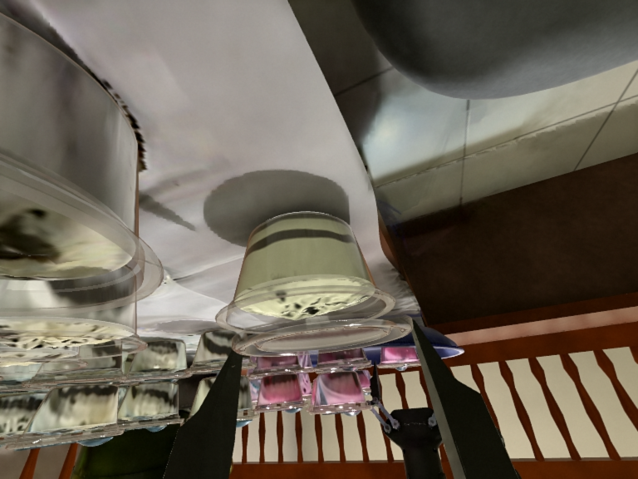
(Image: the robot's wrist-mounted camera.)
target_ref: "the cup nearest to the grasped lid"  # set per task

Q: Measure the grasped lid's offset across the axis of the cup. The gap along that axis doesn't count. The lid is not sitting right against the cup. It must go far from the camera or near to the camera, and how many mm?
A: Near to the camera, by 5.5 mm.

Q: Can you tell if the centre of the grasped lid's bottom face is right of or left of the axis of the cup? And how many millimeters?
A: 6.2 mm right

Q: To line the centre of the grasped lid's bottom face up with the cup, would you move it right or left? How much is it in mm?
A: 6.2 mm left

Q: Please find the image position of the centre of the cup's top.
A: [308, 317]

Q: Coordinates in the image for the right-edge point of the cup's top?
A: [393, 308]

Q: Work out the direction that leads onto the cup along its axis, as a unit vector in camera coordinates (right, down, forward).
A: [-0.10, -0.88, 0.47]

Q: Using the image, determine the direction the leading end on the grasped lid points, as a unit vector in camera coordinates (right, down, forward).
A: [-0.10, -0.87, 0.48]

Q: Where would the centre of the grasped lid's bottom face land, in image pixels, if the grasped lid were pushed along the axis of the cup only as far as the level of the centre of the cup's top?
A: [321, 319]

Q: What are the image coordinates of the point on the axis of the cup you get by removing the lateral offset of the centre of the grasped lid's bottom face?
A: [309, 333]
